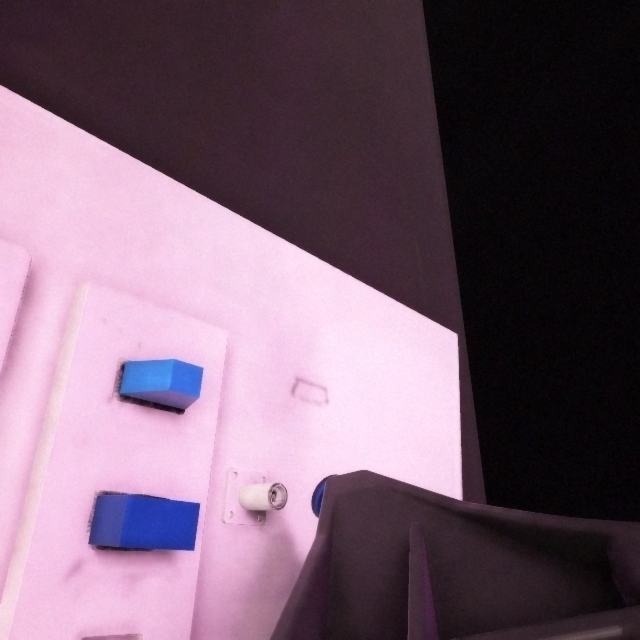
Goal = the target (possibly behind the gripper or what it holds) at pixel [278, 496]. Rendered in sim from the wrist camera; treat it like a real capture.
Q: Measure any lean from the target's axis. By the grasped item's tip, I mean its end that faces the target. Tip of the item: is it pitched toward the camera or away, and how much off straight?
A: Away, 9°
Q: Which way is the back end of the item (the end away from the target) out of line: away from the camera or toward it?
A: Toward it
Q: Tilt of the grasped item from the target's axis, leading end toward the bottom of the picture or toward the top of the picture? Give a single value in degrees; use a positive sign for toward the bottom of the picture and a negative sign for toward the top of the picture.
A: -21
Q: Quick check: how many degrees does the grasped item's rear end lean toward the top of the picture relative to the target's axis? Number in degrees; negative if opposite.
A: -21
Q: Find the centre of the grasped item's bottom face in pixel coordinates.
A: (329, 496)
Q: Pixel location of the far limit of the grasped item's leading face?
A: (347, 497)
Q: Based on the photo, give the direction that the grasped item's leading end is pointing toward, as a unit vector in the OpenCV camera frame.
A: [-0.57, -0.12, 0.81]
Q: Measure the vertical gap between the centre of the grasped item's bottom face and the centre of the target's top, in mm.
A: 21.7 mm
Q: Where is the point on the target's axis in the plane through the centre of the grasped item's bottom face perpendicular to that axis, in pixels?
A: (329, 495)
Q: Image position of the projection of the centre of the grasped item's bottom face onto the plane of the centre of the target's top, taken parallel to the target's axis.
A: (279, 497)
